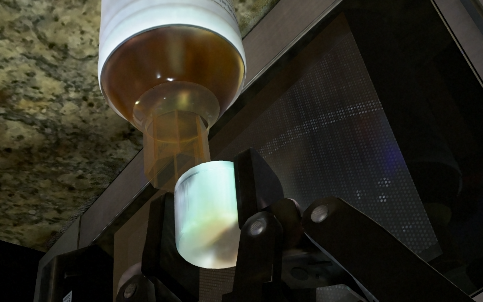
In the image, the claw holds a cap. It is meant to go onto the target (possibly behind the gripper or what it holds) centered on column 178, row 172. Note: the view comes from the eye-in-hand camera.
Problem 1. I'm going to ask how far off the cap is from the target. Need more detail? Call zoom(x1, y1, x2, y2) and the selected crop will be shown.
zoom(120, 50, 370, 300)
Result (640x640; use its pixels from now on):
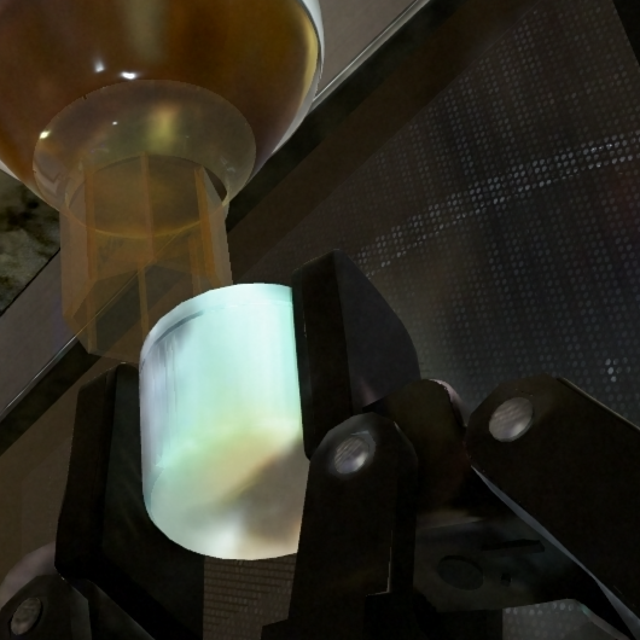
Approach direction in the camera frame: [-0.14, -0.76, 0.64]
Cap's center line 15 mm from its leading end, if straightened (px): (259, 448)
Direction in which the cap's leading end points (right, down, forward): [-0.13, -0.69, 0.71]
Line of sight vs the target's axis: 52 degrees
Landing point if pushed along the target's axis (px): (239, 293)
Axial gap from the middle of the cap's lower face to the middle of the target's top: 11.9 mm

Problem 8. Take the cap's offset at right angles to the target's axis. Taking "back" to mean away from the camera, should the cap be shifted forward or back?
back
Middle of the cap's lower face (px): (247, 358)
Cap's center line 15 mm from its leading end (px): (259, 442)
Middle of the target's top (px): (150, 313)

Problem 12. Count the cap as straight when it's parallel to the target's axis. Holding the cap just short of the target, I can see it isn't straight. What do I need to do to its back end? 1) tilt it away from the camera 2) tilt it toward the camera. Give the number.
1

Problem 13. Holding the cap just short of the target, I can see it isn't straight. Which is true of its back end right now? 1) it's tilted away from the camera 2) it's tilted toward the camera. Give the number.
2
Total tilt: 5 degrees
